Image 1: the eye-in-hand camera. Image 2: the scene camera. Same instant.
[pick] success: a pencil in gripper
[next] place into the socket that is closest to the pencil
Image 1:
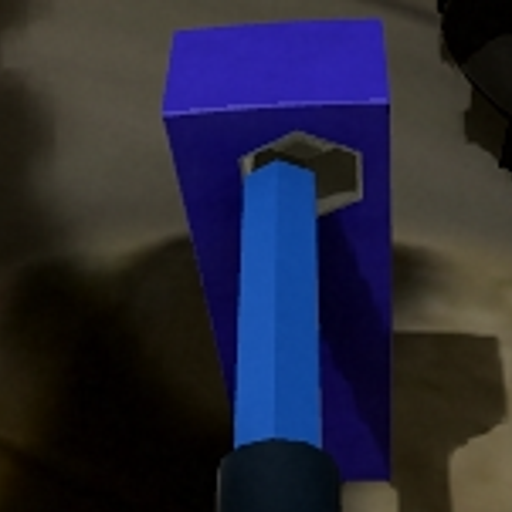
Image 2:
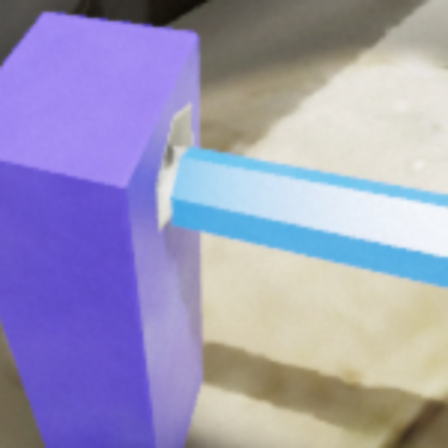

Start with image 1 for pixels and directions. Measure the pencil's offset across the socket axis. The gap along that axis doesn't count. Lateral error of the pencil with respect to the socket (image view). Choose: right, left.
Left
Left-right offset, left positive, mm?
2 mm
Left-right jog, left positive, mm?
-2 mm
